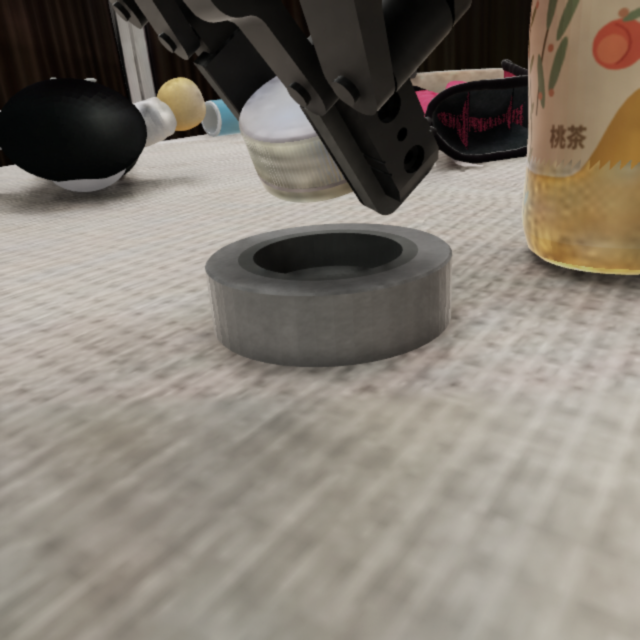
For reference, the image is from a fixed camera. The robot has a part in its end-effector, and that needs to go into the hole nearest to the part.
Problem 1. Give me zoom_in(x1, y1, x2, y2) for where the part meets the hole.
zoom_in(170, 30, 460, 320)
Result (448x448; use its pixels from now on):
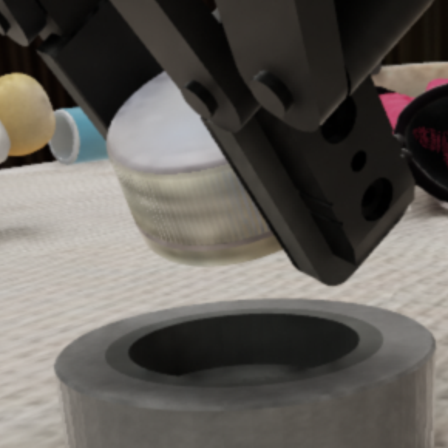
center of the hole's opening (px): [243, 342]
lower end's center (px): [246, 192]
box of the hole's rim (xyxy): [128, 313, 359, 378]
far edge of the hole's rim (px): [242, 314]
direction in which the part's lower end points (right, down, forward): [0.29, 0.64, 0.71]
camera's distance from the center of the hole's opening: 17.0 cm
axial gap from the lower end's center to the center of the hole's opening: 26.0 mm
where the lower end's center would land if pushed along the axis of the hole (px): [254, 336]
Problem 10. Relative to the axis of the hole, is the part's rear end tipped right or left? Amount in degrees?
13° left
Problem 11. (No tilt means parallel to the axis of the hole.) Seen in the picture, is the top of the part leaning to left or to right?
left
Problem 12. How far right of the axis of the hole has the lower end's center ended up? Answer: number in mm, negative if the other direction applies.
2.2
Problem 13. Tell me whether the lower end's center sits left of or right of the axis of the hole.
right
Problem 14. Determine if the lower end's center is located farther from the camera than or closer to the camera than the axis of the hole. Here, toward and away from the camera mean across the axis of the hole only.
farther
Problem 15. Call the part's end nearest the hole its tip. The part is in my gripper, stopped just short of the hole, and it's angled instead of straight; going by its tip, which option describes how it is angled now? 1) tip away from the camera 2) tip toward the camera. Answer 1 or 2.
1
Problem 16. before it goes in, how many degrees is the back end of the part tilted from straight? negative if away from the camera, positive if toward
+25°
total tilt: 29°
